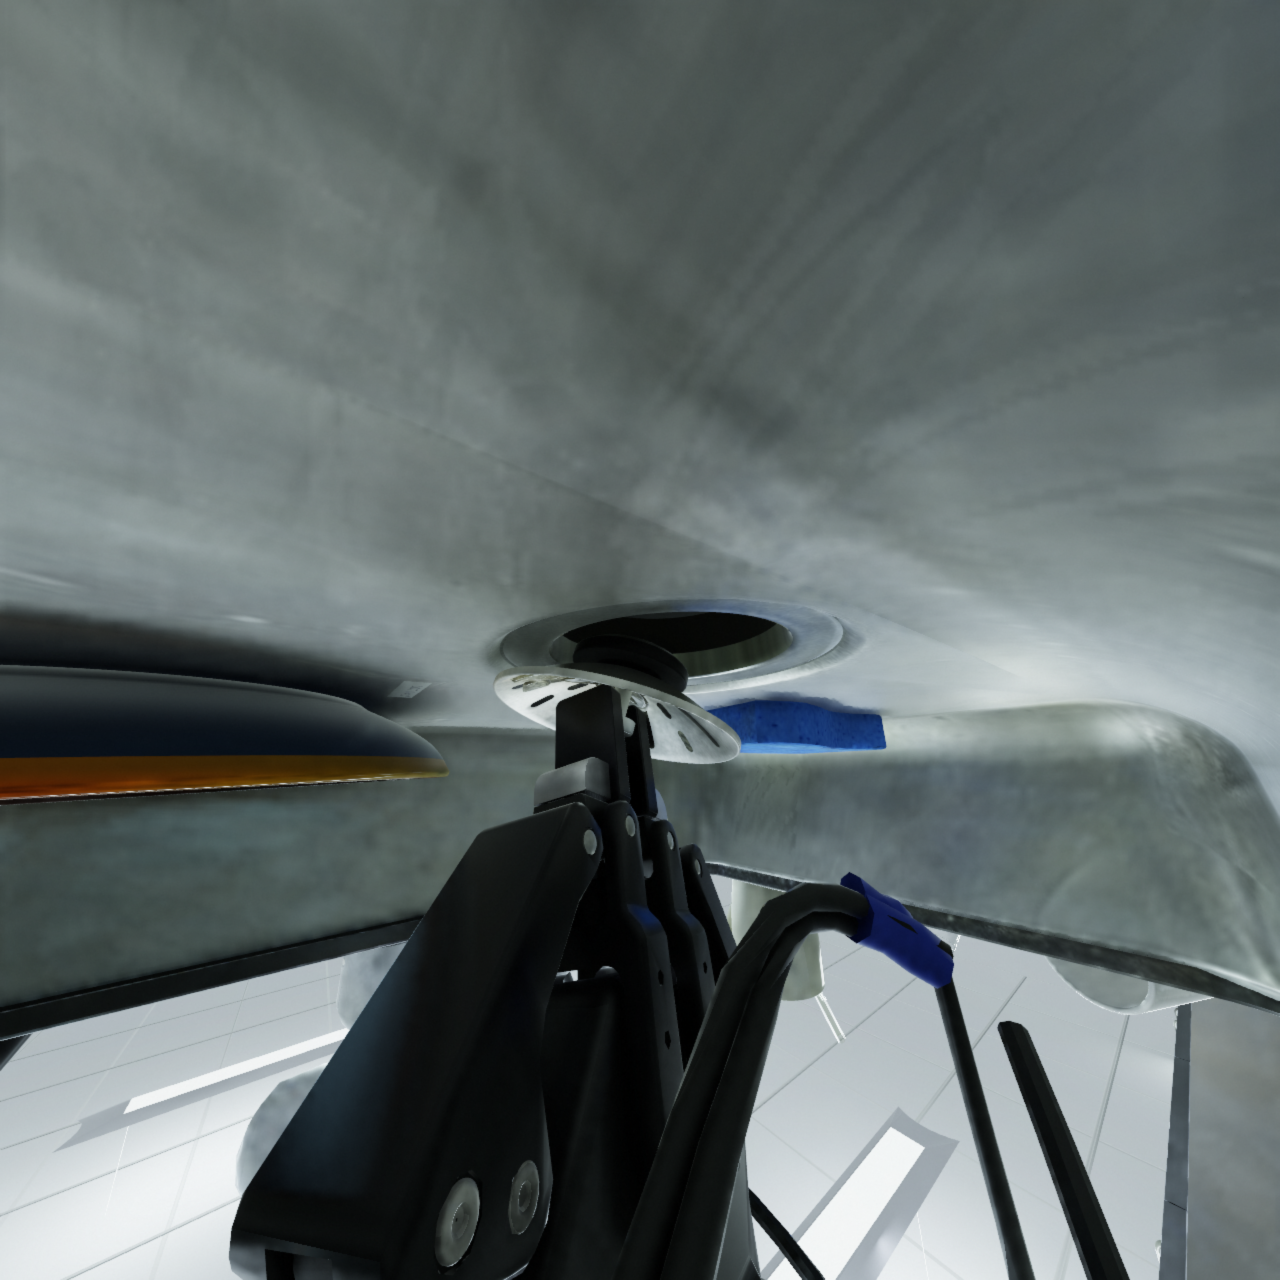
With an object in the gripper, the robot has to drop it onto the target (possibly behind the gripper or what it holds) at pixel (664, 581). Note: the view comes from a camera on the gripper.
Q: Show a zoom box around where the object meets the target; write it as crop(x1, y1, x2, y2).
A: crop(390, 340, 910, 860)
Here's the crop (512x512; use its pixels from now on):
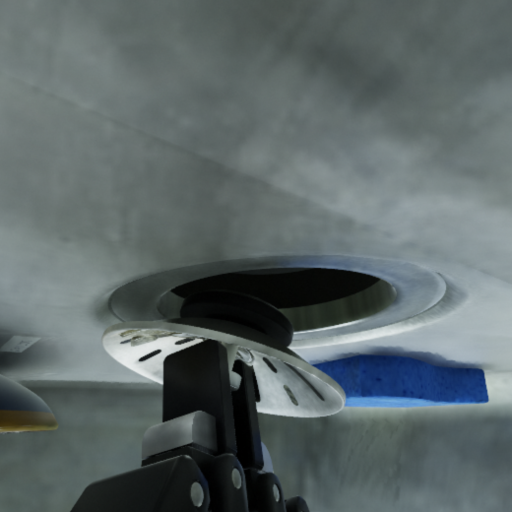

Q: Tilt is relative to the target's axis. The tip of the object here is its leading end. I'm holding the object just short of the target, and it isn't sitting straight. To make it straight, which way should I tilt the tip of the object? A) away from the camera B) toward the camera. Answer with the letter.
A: B

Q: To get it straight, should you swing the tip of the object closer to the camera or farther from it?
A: closer

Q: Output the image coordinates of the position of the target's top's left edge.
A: (165, 241)

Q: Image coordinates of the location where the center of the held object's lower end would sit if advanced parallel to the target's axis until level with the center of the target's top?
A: (237, 237)

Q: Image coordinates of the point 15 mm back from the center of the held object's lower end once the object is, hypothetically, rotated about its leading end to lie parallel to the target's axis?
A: (240, 353)

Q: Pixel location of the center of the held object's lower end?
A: (239, 312)

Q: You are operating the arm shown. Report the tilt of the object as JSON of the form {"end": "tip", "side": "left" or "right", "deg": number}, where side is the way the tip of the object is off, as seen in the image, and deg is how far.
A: {"end": "tip", "side": "right", "deg": 15}

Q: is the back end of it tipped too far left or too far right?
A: left

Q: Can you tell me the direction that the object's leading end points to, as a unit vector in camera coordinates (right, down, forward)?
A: [0.24, -0.87, 0.43]

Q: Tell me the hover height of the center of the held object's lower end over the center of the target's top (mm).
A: 30.4 mm

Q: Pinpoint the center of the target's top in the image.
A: (270, 237)
